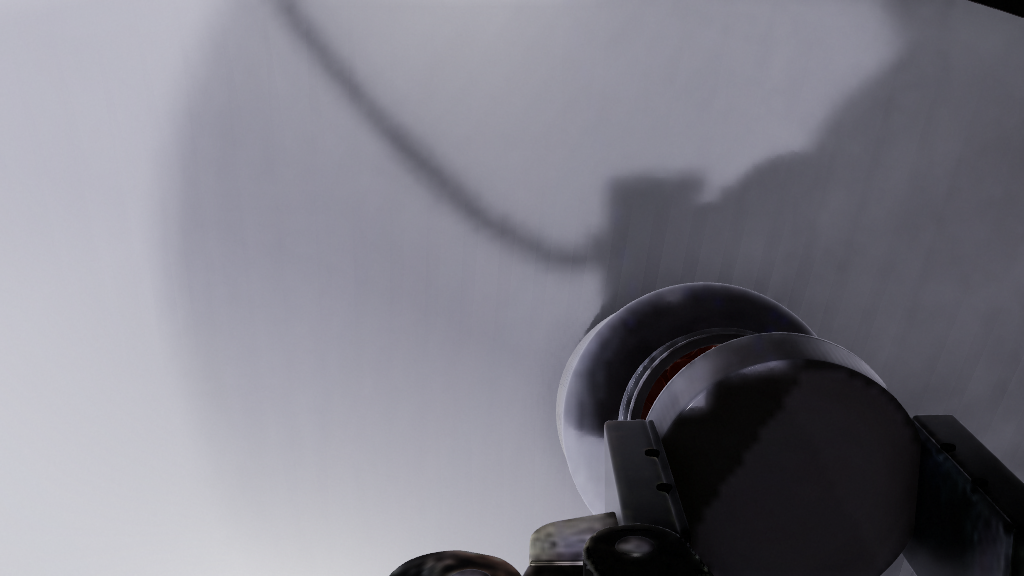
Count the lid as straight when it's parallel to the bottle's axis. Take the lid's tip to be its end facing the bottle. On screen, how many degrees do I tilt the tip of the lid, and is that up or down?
20°, down

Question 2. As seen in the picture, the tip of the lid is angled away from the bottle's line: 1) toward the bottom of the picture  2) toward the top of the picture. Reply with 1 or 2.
2

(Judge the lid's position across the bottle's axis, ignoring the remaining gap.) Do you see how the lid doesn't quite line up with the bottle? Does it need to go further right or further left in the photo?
It needs to go further left.

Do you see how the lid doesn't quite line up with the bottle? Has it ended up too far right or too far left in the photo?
It's ended up too far right.

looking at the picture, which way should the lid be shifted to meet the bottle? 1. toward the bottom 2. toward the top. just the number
2

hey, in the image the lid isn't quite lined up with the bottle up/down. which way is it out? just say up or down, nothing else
down

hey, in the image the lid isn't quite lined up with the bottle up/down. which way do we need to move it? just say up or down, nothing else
up
